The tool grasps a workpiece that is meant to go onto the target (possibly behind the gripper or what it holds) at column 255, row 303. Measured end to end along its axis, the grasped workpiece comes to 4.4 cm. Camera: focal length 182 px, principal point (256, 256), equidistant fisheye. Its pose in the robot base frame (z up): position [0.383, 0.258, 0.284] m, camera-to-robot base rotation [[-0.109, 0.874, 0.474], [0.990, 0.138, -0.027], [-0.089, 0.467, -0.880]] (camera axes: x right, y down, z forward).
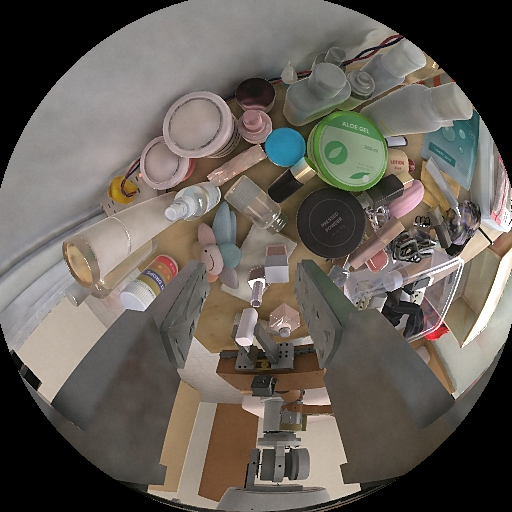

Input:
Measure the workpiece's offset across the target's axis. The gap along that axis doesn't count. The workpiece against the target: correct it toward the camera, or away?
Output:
toward the camera
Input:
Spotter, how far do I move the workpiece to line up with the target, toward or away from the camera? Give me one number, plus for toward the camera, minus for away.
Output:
+2.9 mm
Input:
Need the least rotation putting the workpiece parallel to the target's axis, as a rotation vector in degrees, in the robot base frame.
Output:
[-3, -2, 0]
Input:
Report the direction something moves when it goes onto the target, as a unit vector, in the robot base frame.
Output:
[0.00, 0.00, -1.00]
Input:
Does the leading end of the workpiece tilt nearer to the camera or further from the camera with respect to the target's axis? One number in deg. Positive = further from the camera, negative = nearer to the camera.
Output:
-2
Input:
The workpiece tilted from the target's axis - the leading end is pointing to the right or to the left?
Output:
Right
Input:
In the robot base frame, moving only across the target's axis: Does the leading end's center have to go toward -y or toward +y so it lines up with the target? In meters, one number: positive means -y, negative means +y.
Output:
-0.0047
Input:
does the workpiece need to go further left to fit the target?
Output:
no
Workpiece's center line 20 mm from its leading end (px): (247, 325)
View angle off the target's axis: 43 degrees
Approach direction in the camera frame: [0.09, -0.47, 0.88]
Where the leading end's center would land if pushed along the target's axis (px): (251, 304)
